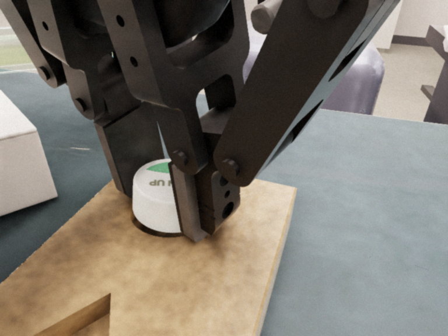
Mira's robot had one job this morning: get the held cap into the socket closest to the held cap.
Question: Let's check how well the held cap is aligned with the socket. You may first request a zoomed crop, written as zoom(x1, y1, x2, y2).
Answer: zoom(80, 140, 240, 300)
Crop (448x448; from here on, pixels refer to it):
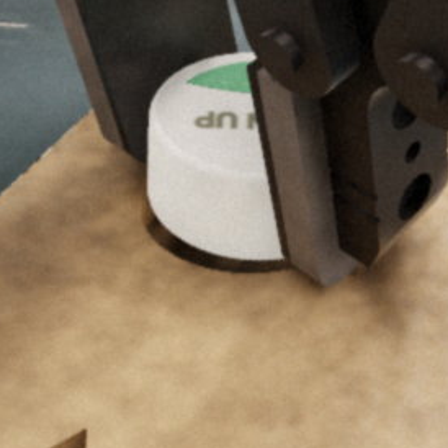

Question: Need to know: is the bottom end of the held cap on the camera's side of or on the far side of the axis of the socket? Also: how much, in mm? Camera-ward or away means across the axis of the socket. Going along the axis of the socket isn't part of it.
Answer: 0.6 mm to the far side

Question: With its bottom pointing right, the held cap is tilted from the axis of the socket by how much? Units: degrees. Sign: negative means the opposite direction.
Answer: -3

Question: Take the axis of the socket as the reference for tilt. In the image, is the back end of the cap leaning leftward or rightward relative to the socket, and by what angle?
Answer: Rightward, 3°

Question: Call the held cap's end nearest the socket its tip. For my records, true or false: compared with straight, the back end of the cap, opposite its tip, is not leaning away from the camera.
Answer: True

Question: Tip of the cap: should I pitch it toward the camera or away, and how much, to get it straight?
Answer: Toward, 2°

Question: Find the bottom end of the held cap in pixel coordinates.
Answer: x=258, y=186

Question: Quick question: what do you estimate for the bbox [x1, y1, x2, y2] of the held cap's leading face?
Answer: [148, 124, 365, 261]

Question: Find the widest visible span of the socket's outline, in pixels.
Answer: 233

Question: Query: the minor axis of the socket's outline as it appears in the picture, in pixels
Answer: 142

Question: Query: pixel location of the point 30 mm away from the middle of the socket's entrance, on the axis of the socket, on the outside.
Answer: x=253, y=10

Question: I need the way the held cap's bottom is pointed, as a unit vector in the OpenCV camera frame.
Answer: [-0.12, 0.83, 0.54]

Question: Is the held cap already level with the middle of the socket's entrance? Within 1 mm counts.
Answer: yes

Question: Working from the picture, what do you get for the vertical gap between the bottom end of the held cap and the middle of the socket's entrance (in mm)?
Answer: 1.0

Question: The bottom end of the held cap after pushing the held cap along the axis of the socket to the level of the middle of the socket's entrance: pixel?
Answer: x=258, y=192

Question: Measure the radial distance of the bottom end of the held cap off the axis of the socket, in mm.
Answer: 0.6
